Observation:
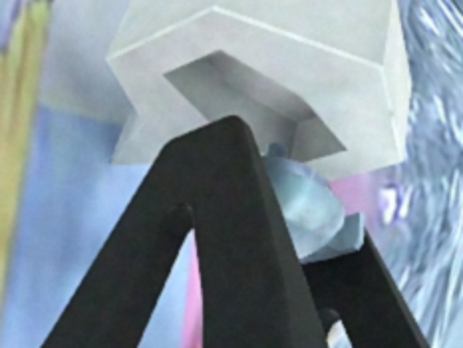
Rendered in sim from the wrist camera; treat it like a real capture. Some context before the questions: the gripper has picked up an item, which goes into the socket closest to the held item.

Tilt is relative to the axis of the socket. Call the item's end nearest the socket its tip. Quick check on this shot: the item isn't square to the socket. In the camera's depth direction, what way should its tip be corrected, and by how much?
Toward the camera, 2.1°
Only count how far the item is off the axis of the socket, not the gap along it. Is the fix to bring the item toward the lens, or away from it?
Away from the lens, 2.7 mm.
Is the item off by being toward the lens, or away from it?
Toward the lens, 2.7 mm.
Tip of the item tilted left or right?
Left
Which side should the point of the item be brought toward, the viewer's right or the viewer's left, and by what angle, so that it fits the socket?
The viewer's right, 5.3°
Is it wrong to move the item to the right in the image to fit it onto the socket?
Yes
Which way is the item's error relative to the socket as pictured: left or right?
Right
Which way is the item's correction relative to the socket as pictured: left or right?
Left
